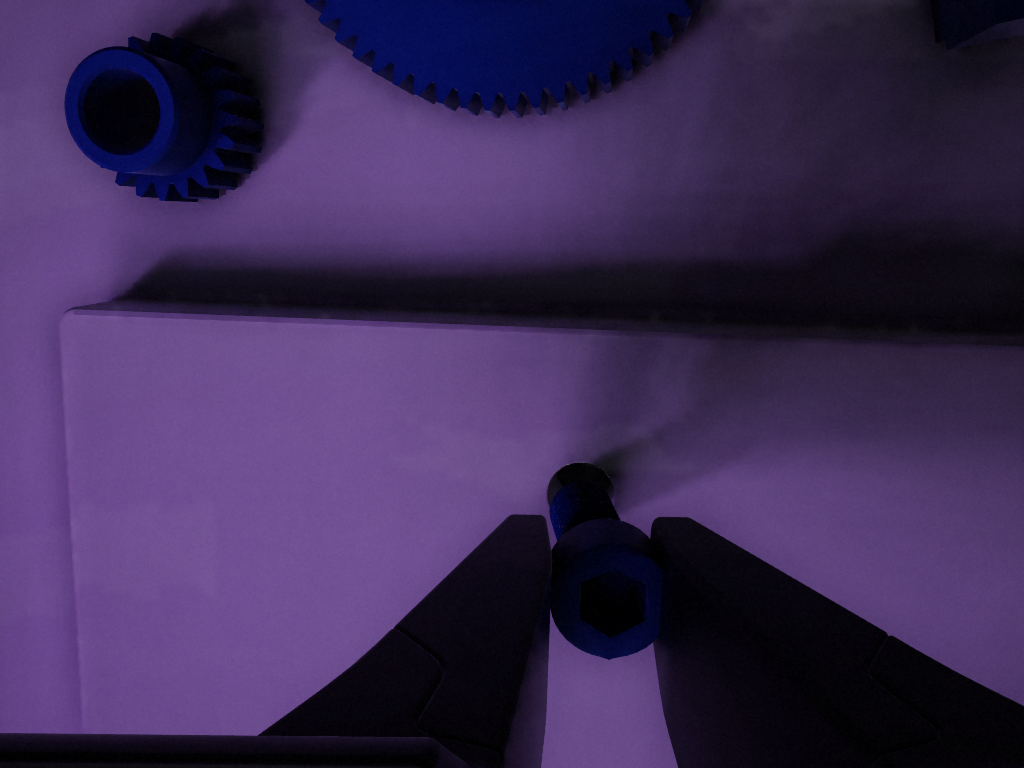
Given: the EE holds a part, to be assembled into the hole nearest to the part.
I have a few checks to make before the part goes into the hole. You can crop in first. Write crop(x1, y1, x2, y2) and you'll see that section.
crop(500, 450, 690, 640)
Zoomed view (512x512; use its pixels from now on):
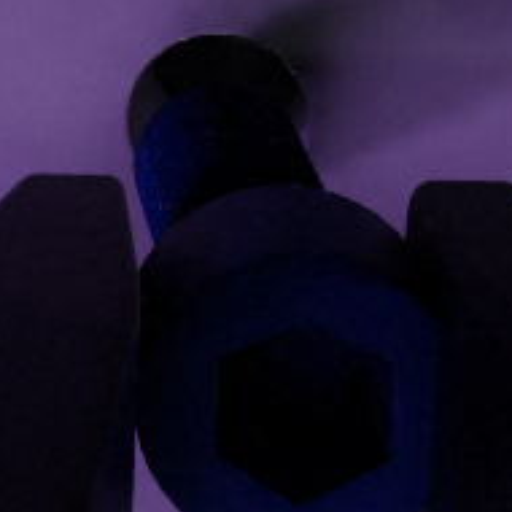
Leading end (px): (217, 160)
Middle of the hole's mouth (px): (217, 122)
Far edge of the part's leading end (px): (203, 240)
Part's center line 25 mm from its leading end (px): (265, 376)
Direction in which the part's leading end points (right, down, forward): [-0.01, -0.21, 0.98]
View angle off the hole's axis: 17°

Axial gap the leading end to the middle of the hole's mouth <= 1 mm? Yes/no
No
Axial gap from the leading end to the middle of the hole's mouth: 4 mm
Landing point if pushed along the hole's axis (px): (221, 136)
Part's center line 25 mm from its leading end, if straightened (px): (186, 351)

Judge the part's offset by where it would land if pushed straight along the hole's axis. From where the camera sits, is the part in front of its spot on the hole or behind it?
behind

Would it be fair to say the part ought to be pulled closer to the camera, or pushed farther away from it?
pulled

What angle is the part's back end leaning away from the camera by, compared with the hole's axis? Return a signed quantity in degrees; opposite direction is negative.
+1

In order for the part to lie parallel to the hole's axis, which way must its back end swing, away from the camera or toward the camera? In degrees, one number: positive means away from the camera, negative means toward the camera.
-1

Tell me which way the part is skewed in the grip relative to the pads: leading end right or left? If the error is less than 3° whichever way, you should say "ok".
ok

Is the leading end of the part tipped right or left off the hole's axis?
Left

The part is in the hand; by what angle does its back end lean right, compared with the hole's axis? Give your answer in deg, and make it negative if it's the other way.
+7

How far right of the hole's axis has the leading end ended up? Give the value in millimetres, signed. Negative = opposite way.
0

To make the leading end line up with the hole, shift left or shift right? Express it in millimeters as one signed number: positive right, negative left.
0
